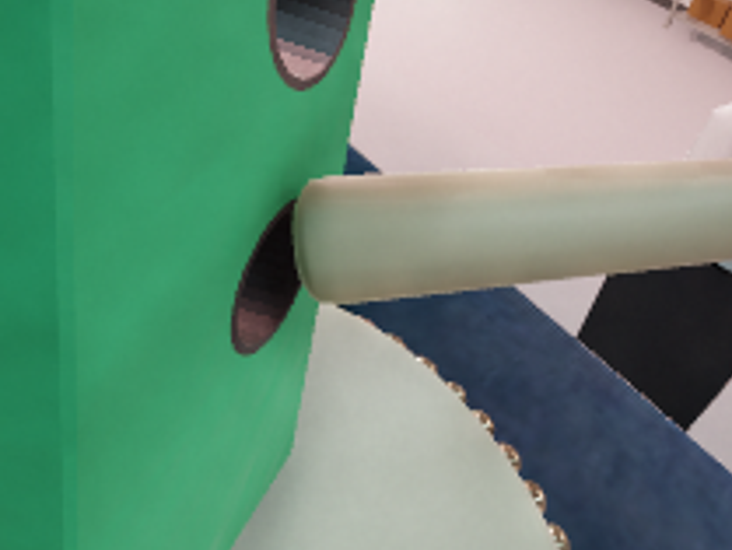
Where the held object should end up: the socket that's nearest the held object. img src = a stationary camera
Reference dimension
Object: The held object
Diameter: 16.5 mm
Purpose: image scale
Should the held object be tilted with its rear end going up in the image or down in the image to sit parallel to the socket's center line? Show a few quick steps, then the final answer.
Leading end at [300, 243]
50 mm back along its center line: [654, 215]
If it were straight, that would be at [666, 351]
The difference has a component of 133.2 px up in the image
At about 6.81 px/mm, that's 133.2 / 6.81 = 19.6 mm
Its rear end leans asin(19.6 / 50) = 23° that way, so its leading end points down in the image
So: down
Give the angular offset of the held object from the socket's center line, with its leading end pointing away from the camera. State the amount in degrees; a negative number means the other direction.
-8
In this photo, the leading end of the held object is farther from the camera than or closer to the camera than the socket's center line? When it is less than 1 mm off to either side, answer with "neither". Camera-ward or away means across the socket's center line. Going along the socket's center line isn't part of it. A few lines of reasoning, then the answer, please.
Leading end at [300, 243], socket at [278, 275]
Gap along the axis ≈ 2.9 mm
Pushed straight in, it lands at [277, 236]
Its miss has a component of 15.4 px closer to the camera
Scale that way ≈ 2.86 px/mm
Offset = 15.4 / 2.86 = 5.4 mm
So: closer
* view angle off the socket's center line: 71°
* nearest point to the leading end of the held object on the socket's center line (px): [300, 281]
